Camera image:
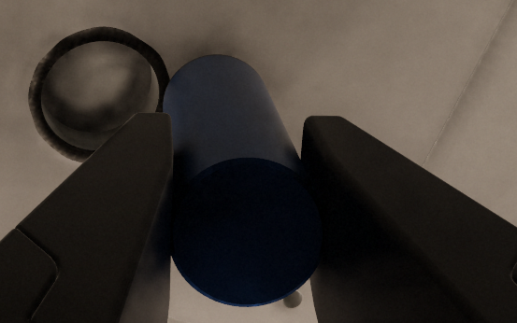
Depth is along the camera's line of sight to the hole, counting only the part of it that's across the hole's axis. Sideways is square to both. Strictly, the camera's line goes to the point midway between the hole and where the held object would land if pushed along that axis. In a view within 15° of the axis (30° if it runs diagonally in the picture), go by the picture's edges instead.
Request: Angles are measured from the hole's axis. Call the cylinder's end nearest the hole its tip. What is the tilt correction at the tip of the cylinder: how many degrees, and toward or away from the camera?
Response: 10° toward the camera

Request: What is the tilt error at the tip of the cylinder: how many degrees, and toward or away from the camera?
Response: 10° away from the camera

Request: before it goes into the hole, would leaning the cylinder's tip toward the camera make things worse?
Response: no

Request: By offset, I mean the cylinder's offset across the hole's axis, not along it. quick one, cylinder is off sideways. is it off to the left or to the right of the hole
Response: to the right

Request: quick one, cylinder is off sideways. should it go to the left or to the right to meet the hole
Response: to the left

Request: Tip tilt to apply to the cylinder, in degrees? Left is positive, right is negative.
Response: +6°

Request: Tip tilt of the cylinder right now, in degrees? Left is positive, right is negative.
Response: -6°
